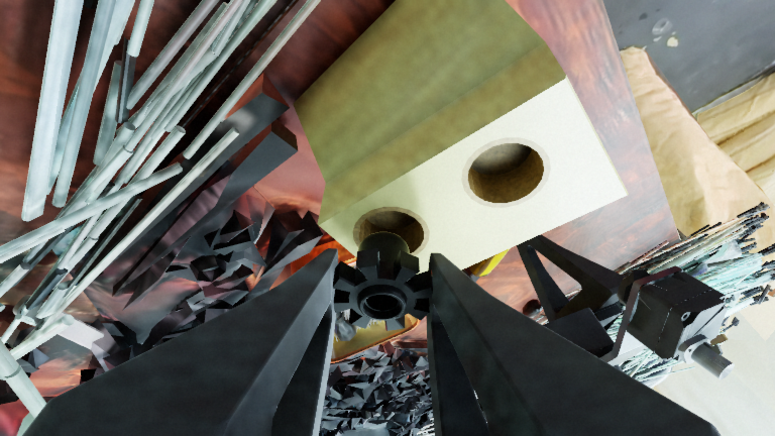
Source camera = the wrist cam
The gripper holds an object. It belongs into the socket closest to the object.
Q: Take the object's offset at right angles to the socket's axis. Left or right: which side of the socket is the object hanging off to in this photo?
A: left

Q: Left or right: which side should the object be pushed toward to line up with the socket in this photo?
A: right

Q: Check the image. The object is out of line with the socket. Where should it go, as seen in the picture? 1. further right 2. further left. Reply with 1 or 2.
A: 1

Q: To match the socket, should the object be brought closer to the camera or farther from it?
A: Closer

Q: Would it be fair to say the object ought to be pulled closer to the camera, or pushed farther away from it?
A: pulled

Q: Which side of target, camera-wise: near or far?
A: Far.
